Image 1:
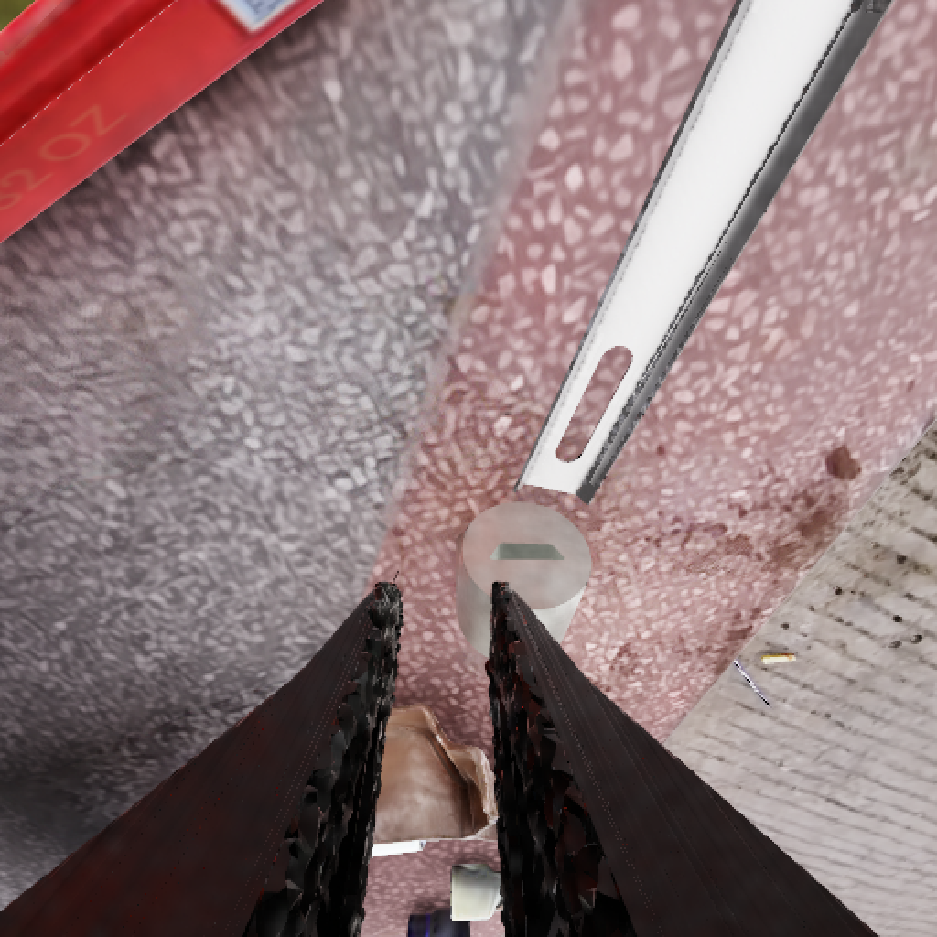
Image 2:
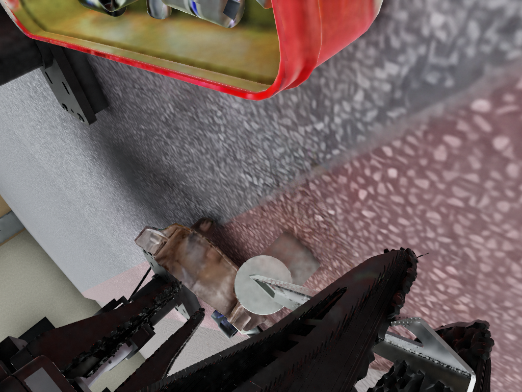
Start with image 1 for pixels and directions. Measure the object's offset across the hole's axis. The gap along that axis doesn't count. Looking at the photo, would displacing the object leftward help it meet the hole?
Yes
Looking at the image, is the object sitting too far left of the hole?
No
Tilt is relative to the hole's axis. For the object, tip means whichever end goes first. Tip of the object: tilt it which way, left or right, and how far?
10° to the right
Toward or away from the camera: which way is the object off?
Away from the camera
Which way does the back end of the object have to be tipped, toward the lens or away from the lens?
Toward the lens
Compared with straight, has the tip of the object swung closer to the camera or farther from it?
closer
